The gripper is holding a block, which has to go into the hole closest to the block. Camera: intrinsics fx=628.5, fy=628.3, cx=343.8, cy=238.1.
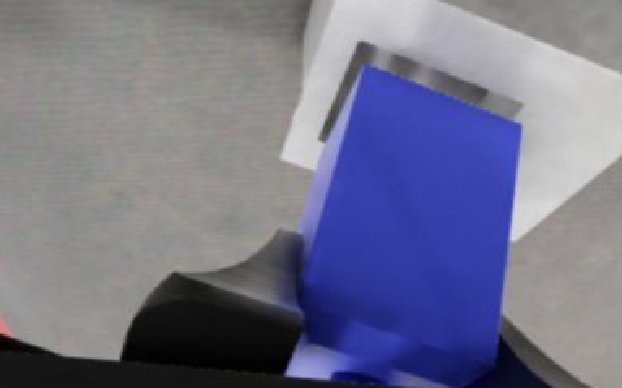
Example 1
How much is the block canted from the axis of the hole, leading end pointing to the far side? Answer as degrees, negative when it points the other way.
-1
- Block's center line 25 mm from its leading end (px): [398, 207]
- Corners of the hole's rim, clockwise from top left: [359, 39], [525, 104], [451, 189], [317, 140]
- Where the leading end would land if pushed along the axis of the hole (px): [416, 126]
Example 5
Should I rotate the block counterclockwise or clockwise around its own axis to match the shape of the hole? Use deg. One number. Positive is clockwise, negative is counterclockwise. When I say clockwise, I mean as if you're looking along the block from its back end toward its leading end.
-1
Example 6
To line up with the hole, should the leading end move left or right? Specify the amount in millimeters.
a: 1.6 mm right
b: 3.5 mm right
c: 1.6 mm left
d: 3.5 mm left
c
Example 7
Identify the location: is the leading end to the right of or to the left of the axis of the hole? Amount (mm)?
1.6 mm right
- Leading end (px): [414, 136]
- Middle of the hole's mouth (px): [411, 124]
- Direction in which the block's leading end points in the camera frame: [0.22, -0.86, 0.46]
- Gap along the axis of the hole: 3.5 mm
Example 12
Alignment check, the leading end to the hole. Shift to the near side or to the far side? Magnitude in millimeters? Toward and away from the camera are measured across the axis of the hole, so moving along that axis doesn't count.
0.7 mm to the near side
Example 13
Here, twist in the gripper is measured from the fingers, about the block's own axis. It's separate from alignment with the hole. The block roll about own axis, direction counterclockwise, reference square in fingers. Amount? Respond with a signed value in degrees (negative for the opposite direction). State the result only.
-1
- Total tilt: 1°
